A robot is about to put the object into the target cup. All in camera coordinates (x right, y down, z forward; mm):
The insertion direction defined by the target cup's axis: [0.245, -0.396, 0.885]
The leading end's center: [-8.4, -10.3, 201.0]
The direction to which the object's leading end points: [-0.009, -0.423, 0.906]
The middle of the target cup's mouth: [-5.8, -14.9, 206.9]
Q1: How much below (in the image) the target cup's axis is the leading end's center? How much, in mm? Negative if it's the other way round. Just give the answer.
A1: +1.8
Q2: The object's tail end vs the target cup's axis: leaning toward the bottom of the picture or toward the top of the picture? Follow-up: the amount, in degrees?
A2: Down, 1 degree
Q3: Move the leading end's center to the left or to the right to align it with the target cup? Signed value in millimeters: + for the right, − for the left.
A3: +0.7
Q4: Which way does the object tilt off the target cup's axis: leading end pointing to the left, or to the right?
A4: Left
